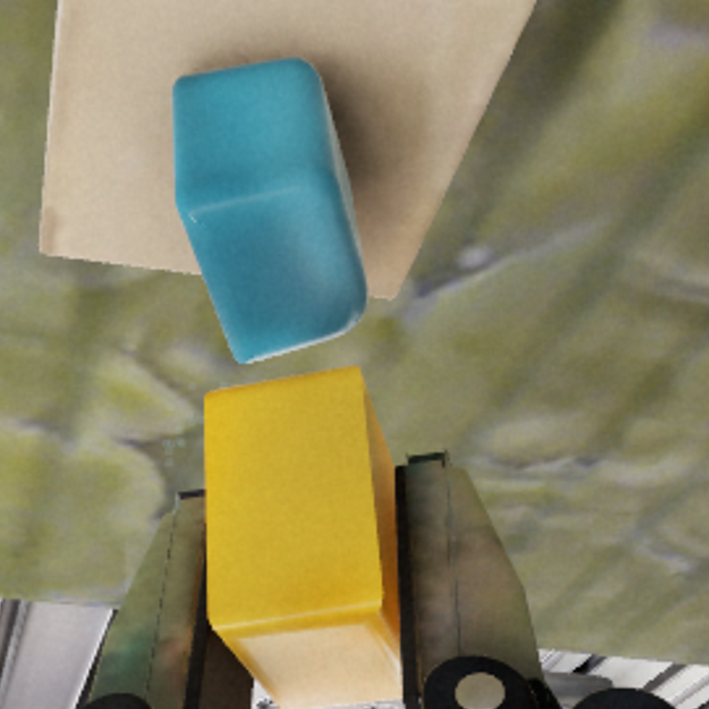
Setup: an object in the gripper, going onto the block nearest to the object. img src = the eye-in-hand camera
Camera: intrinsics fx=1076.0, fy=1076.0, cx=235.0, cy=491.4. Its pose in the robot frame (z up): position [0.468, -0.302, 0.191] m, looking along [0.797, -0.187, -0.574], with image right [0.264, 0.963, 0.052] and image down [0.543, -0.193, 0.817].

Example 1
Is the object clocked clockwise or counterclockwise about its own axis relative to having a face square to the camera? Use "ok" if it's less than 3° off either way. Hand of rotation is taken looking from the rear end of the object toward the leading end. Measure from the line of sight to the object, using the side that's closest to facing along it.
counterclockwise
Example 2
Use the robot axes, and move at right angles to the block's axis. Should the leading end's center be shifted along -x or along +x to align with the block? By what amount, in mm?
-x, 12.2 mm
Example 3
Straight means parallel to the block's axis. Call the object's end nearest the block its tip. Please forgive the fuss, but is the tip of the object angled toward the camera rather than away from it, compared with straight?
Yes
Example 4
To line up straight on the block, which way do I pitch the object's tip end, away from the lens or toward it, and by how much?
Away from the lens, 7.2°
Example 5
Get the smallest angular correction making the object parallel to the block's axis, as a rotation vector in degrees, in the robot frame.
[-3, -7, 0]
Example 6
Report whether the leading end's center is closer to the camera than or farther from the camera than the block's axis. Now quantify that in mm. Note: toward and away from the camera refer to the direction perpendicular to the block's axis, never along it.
farther, 12.2 mm
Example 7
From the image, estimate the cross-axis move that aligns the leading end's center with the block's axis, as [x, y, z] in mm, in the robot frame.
[-12.2, 0.7, 0.0]
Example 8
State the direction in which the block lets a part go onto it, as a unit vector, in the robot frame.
[0.00, 0.00, -1.00]
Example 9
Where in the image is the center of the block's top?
(282, 284)
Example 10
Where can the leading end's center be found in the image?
(308, 439)
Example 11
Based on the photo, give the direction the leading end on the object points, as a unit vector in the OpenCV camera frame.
[-0.03, -0.89, 0.46]
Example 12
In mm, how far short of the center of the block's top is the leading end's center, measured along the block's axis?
16.3 mm
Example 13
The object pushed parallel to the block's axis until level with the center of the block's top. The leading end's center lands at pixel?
(297, 346)
